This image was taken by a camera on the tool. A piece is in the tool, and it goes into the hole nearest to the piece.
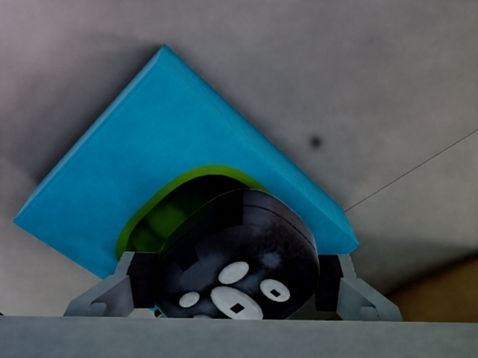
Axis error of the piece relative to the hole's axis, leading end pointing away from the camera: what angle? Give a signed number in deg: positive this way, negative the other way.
-3
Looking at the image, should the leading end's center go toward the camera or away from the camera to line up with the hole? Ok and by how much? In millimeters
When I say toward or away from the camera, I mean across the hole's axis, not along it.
toward, 0.5 mm
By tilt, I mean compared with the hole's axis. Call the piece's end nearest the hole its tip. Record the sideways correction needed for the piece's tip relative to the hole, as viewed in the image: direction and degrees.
Left, 4°
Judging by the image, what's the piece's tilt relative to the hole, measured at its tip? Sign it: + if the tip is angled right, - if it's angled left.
4°
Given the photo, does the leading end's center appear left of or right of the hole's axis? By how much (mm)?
right, 14.0 mm
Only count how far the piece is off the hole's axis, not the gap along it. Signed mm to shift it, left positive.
14.0 mm
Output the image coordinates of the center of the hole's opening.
(204, 243)
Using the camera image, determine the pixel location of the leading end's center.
(235, 250)
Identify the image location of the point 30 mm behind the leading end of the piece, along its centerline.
(233, 302)
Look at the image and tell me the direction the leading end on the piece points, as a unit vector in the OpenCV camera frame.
[0.02, -0.52, 0.85]
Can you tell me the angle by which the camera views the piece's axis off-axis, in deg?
41 degrees
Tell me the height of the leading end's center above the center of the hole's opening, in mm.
4.4 mm
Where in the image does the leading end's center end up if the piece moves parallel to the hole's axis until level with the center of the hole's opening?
(235, 244)
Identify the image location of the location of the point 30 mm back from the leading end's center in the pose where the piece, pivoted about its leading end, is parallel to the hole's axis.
(238, 299)
